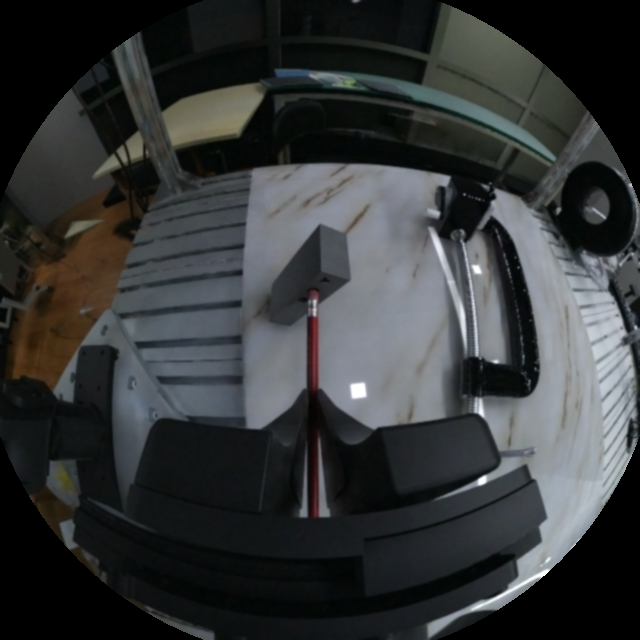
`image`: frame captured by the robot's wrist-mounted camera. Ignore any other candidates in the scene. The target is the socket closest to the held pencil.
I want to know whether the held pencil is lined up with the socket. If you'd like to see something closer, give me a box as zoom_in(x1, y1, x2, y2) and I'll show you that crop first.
zoom_in(270, 250, 370, 350)
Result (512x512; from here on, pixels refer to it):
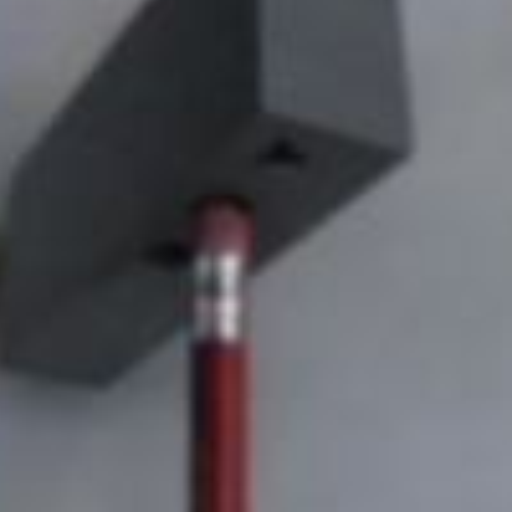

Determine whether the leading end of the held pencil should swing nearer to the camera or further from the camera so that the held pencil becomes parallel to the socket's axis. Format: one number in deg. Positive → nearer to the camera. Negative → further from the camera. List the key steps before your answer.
Leading end at (219,214)
30 mm back along its center line: (218,424)
If it were straight, that would be at (220,421)
The difference has a component of 3.3 px further from the camera
At about 2.51 px/mm, that's 3.3 / 2.51 = 1.3 mm
Its rear end leans asin(1.3 / 30) = 2° that way, so its leading end points nearer to the camera
=> -2

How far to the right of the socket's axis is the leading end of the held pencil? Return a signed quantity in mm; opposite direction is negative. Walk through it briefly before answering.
Leading end at (219,214), socket at (220,208)
Gap along the axis ≈ 0.9 mm
Pushed straight in, it lands at (219,208)
Its miss has a component of 1.1 px to the left
Scale that way ≈ 7.27 px/mm
Offset = 1.1 / 7.27 = 0.2 mm
=> -0.2

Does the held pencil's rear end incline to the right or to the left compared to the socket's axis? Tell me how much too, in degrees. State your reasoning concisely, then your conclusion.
Leading end at (219,214)
30 mm back along its center line: (218,424)
If it were straight, that would be at (220,421)
The difference has a component of 2.7 px to the left
At about 7.81 px/mm, that's 2.7 / 7.81 = 0.3 mm
Its rear end leans asin(0.3 / 30) = 1° that way, so its leading end points to the right
=> left, 1°
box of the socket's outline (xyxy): [188, 193, 252, 223]
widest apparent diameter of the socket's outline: 64 px
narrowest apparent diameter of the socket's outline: 31 px
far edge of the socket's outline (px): (220,223)
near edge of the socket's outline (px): (220,192)
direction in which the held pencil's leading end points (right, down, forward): [-0.01, -0.94, 0.33]
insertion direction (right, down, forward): [-0.02, -0.93, 0.37]
